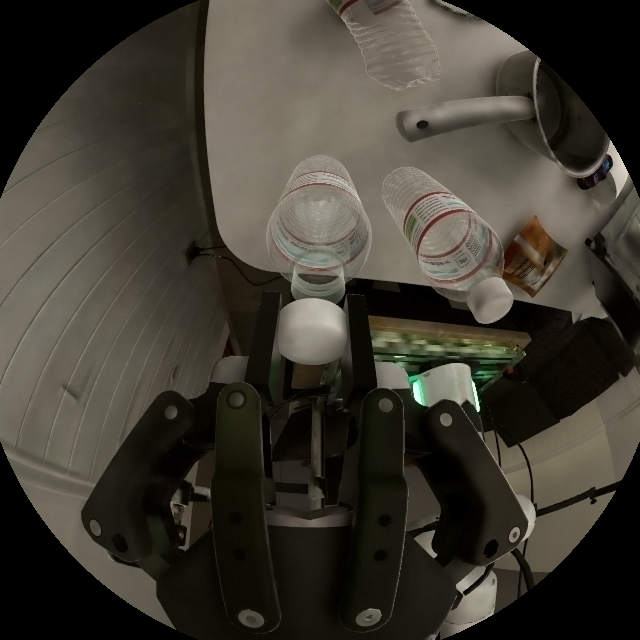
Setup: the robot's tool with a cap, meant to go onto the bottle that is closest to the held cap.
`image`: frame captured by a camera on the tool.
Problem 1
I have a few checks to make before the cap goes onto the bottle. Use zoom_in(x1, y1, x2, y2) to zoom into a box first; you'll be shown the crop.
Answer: zoom_in(210, 220, 380, 390)
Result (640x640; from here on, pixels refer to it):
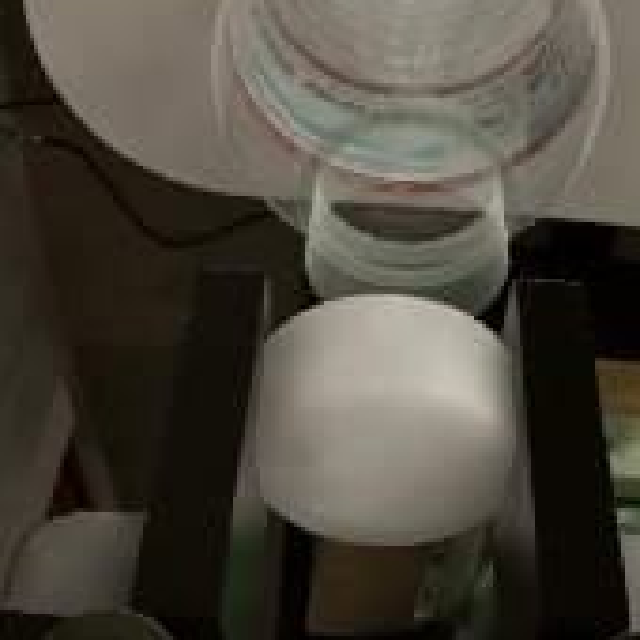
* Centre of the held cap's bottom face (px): (385, 391)
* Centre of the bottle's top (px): (408, 207)
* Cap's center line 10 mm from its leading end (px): (382, 469)
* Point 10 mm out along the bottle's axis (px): (406, 258)
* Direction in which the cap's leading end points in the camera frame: [0.00, -0.75, 0.67]
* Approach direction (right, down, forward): [0.01, -0.75, 0.66]
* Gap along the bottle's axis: 29.0 mm
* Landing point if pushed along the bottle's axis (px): (393, 218)
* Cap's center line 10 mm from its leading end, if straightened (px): (381, 469)

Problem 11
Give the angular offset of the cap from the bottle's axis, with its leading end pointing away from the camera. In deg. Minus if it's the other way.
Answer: 0

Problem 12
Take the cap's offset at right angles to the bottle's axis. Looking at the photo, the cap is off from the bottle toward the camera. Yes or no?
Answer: No

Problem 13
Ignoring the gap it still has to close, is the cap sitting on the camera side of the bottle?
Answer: No
